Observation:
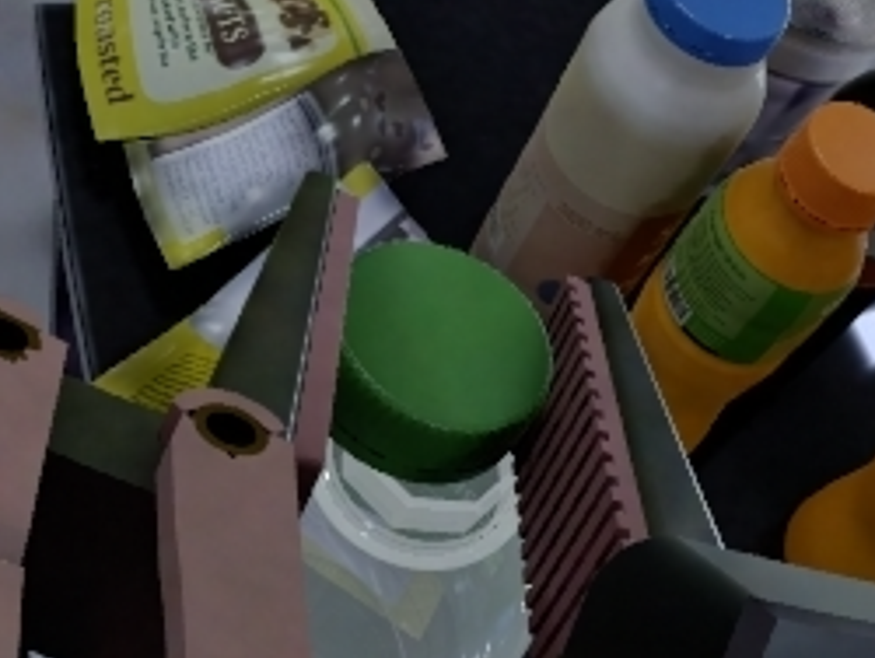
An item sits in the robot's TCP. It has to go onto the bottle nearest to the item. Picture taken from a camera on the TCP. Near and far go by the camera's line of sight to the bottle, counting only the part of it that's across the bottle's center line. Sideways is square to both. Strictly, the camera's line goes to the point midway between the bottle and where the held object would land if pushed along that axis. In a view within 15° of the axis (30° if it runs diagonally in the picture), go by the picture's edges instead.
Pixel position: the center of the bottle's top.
(442, 429)
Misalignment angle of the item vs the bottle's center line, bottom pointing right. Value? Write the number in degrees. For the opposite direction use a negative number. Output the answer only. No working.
-1
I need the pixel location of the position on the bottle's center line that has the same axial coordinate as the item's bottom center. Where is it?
(453, 412)
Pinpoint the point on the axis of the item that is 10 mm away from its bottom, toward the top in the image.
(440, 338)
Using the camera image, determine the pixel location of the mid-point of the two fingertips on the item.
(435, 302)
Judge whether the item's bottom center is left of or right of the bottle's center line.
Left
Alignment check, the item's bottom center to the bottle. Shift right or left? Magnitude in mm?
Right, 6.3 mm
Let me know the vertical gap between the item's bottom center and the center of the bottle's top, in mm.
5.3 mm
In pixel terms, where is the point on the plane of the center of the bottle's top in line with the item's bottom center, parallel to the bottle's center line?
(401, 401)
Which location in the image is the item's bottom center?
(411, 383)
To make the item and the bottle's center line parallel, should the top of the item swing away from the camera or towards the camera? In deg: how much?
Towards, 12 deg
